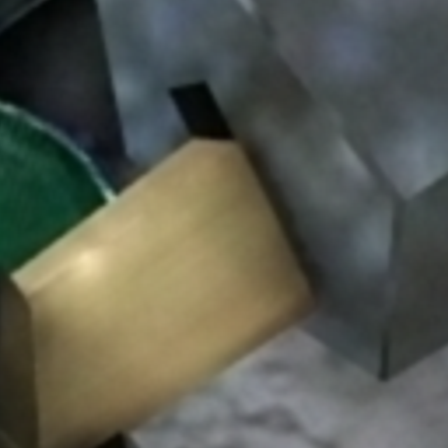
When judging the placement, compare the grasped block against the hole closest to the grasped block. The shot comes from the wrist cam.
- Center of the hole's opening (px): (228,172)
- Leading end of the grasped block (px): (258,220)
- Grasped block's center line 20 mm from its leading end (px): (135,307)
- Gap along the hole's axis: 1.7 mm
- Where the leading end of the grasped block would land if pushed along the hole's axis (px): (269,212)
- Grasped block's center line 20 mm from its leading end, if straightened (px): (133,305)
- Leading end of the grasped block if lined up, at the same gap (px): (217,180)
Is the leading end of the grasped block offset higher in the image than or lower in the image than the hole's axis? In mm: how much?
Lower, 7.8 mm
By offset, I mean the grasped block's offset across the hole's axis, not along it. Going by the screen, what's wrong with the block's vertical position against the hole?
It's low
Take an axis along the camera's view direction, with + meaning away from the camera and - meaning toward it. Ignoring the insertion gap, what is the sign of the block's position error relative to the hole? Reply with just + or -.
-
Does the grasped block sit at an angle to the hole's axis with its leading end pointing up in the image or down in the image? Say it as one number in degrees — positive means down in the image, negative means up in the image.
-1
